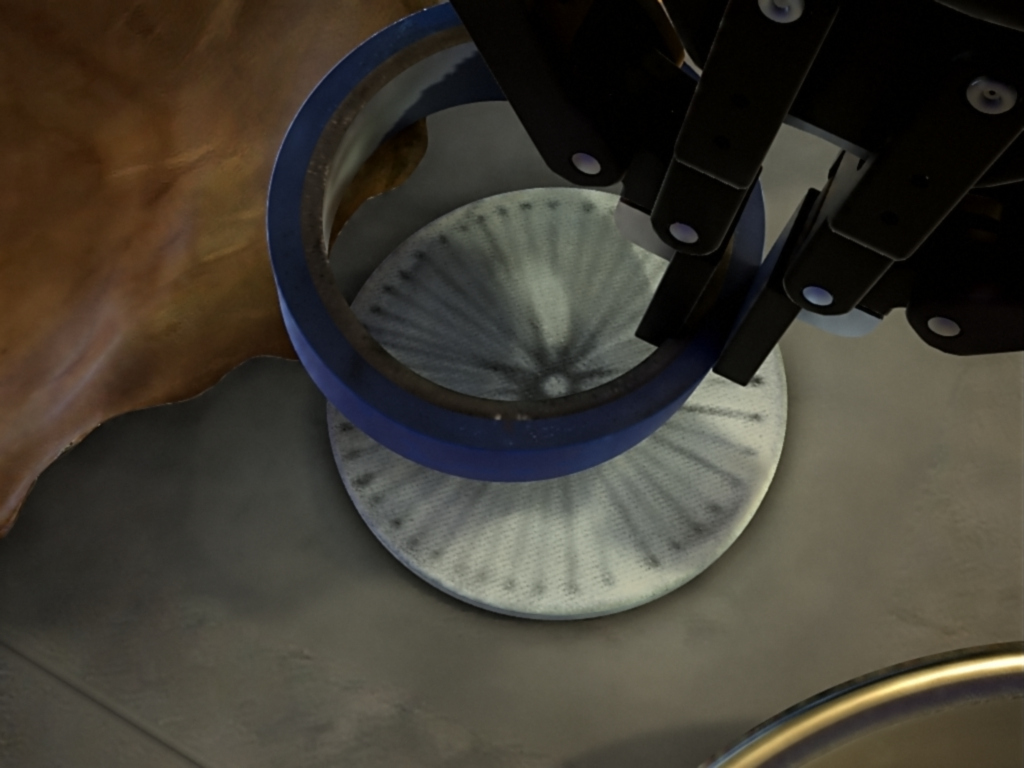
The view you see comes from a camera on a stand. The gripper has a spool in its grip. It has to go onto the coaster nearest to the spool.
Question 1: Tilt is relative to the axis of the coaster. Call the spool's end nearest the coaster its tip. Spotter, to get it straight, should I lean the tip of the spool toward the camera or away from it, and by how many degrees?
Toward the camera, 4°
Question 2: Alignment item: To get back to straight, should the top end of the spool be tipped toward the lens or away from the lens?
The top end should be tipped 4° away from the lens.
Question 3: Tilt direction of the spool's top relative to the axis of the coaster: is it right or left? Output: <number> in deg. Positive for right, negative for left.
6
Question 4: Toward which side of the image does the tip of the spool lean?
Left
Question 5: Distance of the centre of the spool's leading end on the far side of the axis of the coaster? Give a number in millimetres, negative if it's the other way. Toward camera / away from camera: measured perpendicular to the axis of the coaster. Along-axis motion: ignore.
15
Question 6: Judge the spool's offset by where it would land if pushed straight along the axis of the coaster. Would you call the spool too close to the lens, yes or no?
No
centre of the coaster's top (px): (555, 384)
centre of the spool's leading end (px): (508, 260)
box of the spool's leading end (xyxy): [276, 61, 733, 481]
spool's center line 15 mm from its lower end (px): (514, 228)
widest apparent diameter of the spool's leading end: 457 px
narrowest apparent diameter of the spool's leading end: 418 px
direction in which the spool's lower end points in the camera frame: [-0.08, 0.31, 0.95]
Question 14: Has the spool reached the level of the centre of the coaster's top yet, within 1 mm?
no
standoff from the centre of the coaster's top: 33 mm
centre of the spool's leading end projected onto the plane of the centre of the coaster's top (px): (513, 328)
